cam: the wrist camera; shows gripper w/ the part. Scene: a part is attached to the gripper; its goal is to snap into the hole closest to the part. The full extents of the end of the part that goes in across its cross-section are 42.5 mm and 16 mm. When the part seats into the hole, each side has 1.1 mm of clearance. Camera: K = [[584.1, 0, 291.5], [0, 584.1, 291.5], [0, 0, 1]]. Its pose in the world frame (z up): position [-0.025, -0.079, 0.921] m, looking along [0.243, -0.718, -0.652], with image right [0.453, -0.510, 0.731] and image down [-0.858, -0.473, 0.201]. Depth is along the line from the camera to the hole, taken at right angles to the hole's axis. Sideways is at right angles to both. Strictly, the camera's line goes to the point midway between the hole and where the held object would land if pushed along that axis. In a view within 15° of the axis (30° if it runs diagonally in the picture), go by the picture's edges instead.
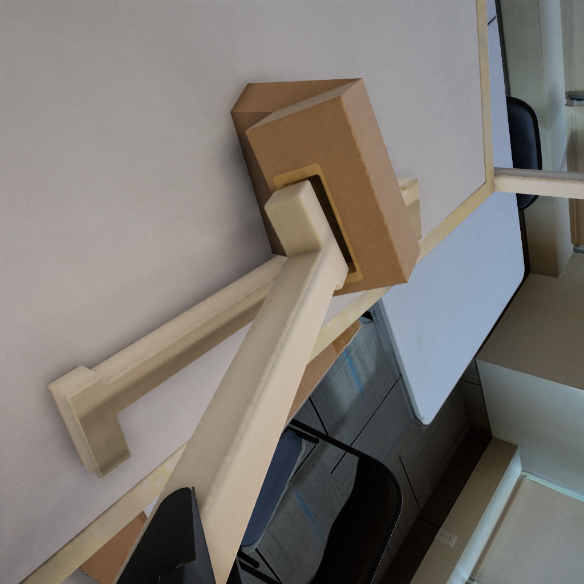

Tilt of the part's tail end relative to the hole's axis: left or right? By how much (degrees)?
right, 5.6°
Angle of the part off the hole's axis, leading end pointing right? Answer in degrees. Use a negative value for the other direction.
-5.6
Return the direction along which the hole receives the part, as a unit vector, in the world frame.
[0.78, -0.51, -0.36]
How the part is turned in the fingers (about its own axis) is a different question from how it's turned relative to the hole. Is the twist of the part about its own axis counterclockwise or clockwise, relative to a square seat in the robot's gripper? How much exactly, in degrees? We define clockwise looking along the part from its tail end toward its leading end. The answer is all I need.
clockwise, 1.2°
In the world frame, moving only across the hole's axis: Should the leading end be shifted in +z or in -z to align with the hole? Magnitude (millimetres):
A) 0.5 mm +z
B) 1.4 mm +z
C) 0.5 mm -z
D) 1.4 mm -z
B
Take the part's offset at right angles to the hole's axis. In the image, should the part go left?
No
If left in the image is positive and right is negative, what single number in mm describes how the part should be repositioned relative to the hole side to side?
-1.7 mm
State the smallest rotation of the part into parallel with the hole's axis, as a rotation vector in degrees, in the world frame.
[-4, -4, -2]
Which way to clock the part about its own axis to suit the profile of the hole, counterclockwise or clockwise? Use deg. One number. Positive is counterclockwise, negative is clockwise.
-1.0
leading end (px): (312, 230)
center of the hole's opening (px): (318, 229)
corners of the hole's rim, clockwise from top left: (279, 185), (318, 173), (357, 272), (319, 279)
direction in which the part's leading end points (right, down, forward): [0.25, -0.53, 0.81]
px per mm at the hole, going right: 2.4
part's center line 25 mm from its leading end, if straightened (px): (290, 258)
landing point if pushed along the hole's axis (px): (315, 227)
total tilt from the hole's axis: 6.1°
